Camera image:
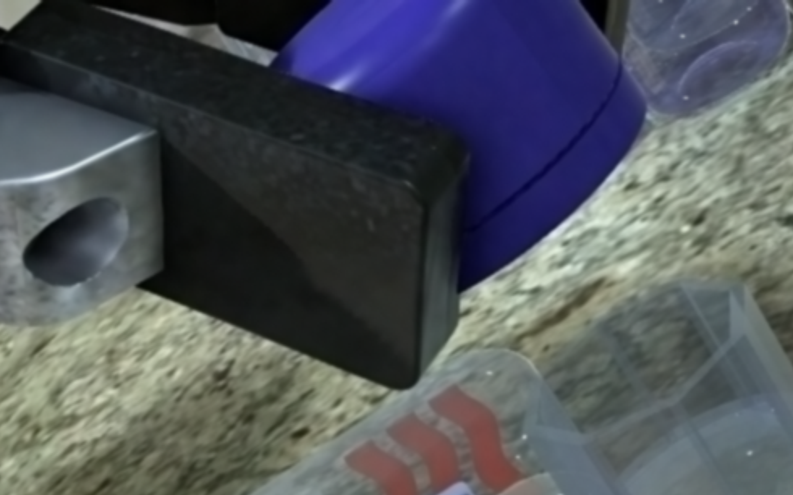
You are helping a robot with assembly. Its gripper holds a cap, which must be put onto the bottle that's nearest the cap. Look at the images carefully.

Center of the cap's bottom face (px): [509, 199]
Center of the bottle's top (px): [632, 358]
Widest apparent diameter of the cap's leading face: 342 px
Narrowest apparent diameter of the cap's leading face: 99 px
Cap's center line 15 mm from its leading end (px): [401, 62]
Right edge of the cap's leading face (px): [645, 93]
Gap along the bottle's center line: 18.7 mm
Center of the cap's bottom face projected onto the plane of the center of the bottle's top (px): [614, 365]
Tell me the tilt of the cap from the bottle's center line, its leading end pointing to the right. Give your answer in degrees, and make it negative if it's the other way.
+5
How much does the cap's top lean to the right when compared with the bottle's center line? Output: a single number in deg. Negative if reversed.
-5
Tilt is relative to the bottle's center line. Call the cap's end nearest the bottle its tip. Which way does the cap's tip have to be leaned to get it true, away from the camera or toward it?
Away
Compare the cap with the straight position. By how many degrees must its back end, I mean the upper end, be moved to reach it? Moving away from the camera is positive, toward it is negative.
-3°
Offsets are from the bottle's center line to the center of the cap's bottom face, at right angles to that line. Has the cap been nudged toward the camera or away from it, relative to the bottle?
Away from it
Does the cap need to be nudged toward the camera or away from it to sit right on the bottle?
Toward it
